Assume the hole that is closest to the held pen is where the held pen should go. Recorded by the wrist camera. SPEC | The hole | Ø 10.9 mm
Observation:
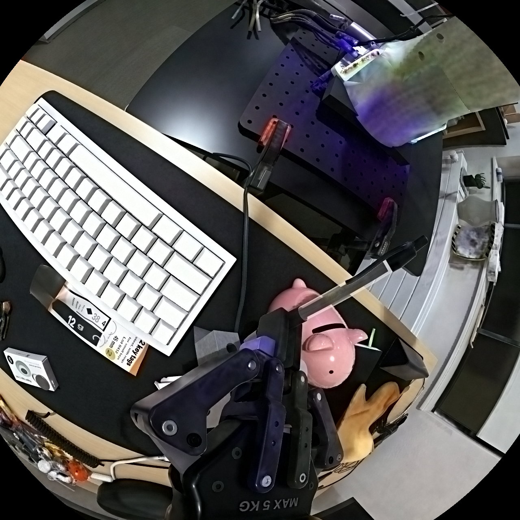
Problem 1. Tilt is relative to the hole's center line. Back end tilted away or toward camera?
toward

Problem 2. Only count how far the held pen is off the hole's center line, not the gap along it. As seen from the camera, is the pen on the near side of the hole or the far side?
far

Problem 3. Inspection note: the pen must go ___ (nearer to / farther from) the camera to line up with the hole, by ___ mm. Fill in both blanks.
Nearer to, 2 mm

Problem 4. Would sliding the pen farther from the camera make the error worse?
Yes

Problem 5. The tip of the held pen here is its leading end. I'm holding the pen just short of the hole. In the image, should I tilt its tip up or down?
Down
